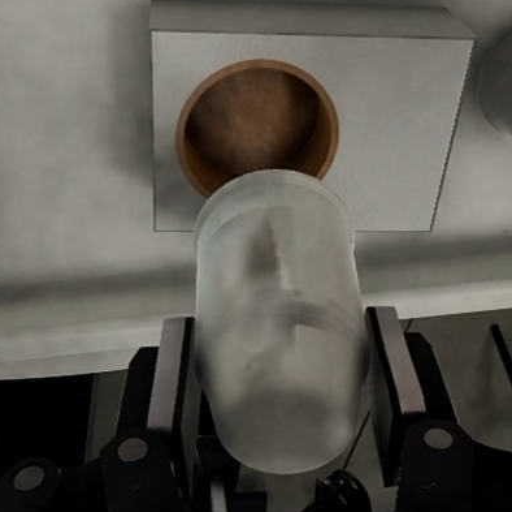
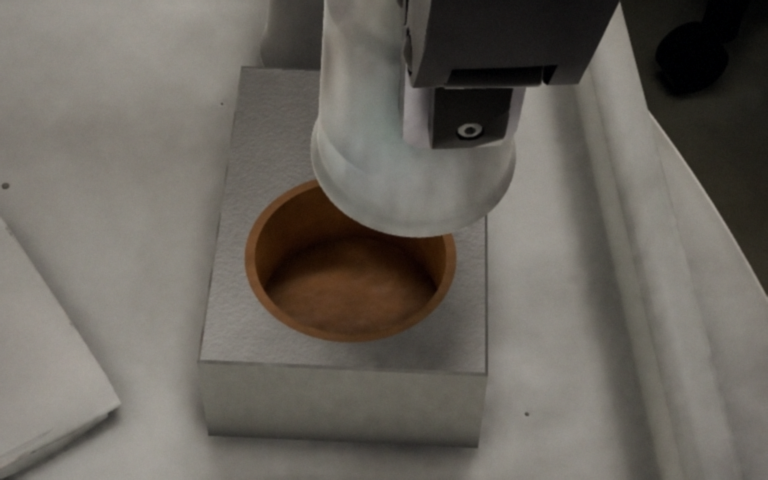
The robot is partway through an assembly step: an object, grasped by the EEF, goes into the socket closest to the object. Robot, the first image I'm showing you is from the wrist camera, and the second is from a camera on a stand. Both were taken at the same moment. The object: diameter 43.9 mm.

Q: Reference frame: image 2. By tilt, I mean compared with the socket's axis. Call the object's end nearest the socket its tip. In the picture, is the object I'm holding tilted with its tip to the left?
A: Yes
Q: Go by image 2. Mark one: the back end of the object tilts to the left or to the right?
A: right
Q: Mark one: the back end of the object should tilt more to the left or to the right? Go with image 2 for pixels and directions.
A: left
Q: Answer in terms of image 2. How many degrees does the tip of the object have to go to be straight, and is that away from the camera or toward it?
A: 5°, toward the camera
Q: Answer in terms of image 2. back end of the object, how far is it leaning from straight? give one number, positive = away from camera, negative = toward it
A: -5°
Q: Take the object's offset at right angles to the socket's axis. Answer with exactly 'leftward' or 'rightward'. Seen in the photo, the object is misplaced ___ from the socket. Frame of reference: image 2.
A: rightward
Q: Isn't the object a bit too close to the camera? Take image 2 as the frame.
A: No
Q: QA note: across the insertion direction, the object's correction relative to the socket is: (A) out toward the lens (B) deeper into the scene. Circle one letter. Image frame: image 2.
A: A
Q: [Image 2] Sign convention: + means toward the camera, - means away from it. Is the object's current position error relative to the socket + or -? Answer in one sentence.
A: The error is -.
